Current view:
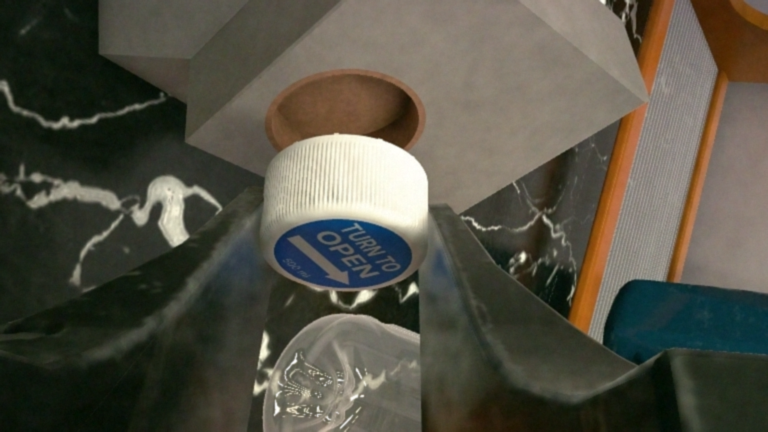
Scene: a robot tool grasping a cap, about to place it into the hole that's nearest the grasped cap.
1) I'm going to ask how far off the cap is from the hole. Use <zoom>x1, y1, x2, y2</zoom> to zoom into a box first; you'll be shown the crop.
<zoom>150, 0, 580, 430</zoom>
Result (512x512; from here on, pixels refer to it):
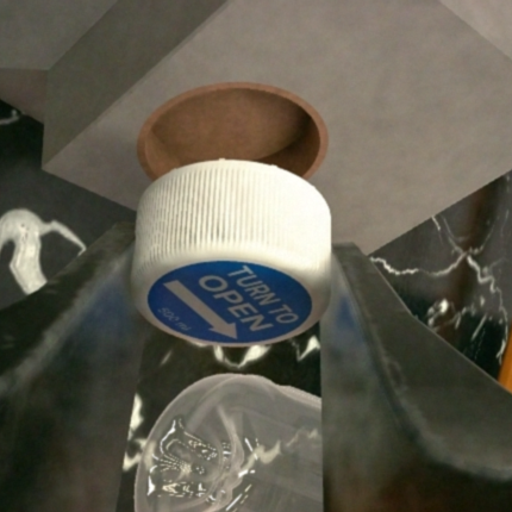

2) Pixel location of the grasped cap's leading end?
(234, 218)

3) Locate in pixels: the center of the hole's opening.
(233, 149)

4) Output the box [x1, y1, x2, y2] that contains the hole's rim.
[145, 88, 320, 201]

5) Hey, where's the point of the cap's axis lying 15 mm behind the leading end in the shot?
(230, 300)

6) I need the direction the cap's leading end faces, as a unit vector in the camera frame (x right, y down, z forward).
[0.02, -0.84, 0.54]

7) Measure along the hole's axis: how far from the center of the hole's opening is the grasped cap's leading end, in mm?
22 mm

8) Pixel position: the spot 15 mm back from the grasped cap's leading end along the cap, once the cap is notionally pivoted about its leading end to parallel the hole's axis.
(240, 300)

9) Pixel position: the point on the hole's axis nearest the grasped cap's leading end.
(240, 251)

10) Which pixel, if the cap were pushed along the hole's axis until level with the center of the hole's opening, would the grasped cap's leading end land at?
(226, 113)

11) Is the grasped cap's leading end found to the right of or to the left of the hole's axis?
left

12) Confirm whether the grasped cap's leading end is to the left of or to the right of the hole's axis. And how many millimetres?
left, 1 mm

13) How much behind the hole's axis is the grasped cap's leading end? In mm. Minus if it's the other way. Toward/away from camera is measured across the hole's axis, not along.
-9
